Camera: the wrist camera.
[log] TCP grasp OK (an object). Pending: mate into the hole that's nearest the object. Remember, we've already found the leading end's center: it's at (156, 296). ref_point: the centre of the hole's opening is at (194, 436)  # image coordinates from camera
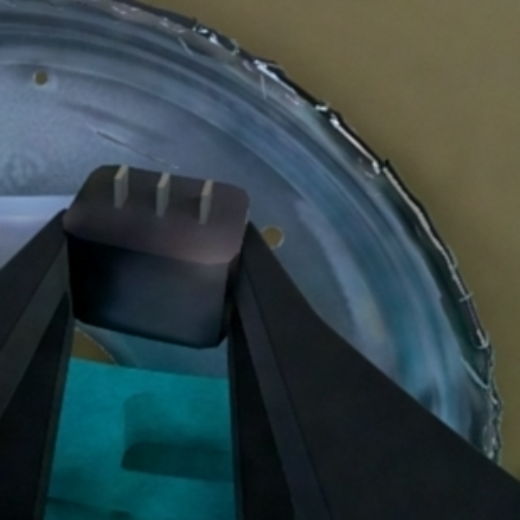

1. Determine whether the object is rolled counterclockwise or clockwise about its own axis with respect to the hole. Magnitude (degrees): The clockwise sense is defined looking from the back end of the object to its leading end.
clockwise, 4.3°

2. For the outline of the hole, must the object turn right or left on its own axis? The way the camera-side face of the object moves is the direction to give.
right

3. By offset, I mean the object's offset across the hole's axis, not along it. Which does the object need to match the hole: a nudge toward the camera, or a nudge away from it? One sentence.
It needs a nudge toward the camera.

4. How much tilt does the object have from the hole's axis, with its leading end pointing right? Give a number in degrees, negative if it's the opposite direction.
-0.6

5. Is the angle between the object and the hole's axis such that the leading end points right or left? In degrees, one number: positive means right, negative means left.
-0.6

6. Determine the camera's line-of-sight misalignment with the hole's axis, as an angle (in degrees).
42.9°

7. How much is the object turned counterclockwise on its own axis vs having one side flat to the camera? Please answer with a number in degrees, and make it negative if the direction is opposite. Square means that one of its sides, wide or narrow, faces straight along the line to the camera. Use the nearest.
-13.1

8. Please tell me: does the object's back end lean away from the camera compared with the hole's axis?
no

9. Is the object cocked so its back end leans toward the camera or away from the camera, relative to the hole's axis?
toward

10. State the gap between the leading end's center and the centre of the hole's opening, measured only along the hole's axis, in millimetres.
27.5 mm

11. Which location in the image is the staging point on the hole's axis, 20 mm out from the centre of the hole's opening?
(199, 362)

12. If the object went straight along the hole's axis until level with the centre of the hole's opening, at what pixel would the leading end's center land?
(153, 400)

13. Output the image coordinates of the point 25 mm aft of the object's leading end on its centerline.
(159, 191)

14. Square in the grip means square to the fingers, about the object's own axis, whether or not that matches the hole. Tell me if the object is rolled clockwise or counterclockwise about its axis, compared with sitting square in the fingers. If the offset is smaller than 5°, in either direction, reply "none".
clockwise
